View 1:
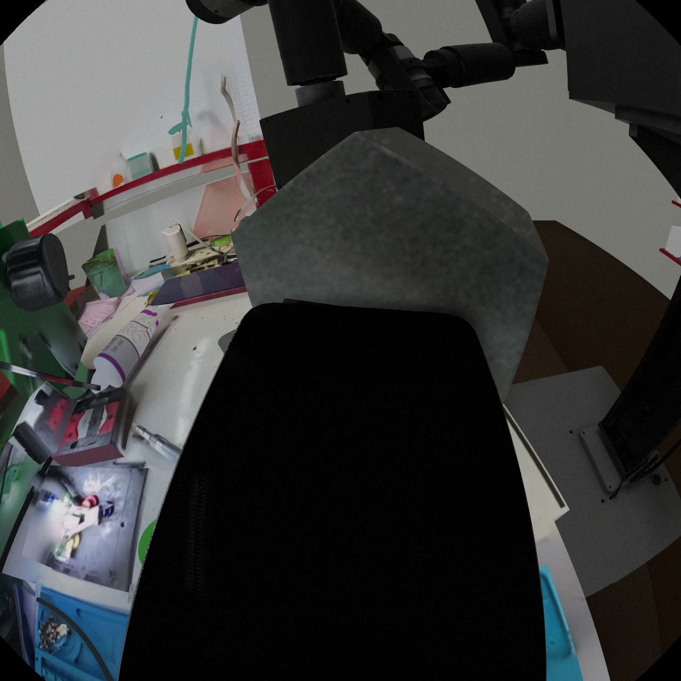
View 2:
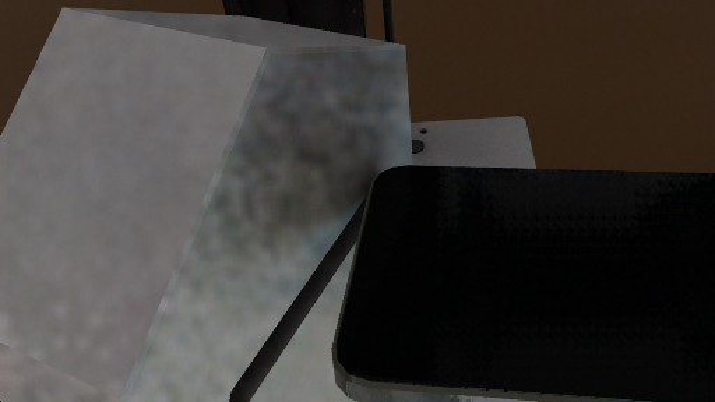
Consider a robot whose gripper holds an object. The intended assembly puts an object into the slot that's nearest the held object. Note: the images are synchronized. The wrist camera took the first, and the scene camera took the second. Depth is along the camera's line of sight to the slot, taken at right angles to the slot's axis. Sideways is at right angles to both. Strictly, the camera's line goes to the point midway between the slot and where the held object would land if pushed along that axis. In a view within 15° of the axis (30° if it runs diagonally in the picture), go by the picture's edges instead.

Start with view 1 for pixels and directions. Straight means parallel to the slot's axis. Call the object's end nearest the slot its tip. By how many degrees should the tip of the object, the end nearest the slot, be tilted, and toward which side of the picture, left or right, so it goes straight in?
17.1° to the right
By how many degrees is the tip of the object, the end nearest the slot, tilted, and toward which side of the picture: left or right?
17.1° to the left
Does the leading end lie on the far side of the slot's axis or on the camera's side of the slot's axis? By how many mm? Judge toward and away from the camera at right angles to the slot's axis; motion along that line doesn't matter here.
camera's side, 10 mm
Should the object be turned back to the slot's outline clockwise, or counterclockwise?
counterclockwise
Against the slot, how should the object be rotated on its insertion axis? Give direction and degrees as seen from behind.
Anticlockwise 7.7°
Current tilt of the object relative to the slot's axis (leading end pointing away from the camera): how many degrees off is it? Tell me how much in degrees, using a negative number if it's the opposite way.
8.5
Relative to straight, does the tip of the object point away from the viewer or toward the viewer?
away
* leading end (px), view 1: (360, 314)
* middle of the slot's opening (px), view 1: (370, 320)
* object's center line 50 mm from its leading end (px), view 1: (353, 452)
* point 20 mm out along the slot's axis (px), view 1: (350, 355)
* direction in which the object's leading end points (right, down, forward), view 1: [0.08, -0.65, 0.75]
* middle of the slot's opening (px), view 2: (318, 281)
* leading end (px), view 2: (354, 262)
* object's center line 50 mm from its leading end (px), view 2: (575, 273)
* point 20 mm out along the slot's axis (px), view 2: (391, 305)
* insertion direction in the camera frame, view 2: [-0.89, -0.25, 0.39]
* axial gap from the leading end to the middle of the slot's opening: 11 mm
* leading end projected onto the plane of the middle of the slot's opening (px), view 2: (314, 250)
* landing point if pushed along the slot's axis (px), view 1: (370, 297)
